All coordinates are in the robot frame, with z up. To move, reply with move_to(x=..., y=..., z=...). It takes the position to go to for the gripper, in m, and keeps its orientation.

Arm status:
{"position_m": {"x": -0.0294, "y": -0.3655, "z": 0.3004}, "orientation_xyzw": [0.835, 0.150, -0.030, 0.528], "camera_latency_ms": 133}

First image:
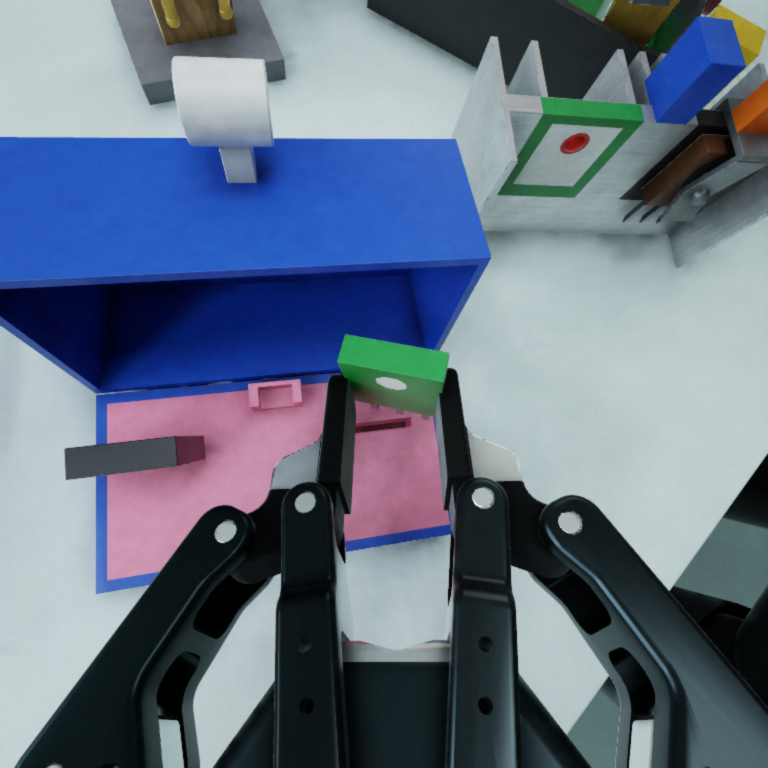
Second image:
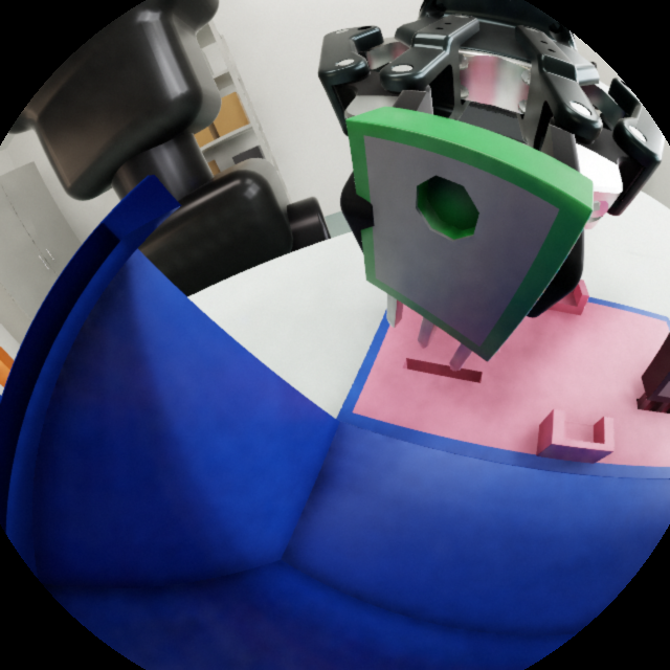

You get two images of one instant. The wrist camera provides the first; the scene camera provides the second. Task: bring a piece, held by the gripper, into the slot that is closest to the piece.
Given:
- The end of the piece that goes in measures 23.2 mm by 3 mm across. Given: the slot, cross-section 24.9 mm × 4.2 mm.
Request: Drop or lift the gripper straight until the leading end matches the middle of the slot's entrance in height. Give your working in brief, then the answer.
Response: Now at {"x": -0.0294, "y": -0.3655, "z": 0.3004}
Move by {"x": 0.0000, "y": 0.0000, "z": -0.0131}
x: -0.0294 + 0.0000 = -0.0294
y: -0.3655 + 0.0000 = -0.3655
z: 0.3004 - 0.0131 = 0.2873
Final answer: move_to(x=-0.0294, y=-0.3655, z=0.2873)
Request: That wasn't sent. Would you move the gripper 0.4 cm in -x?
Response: move_to(x=-0.0334, y=-0.3655, z=0.3004)
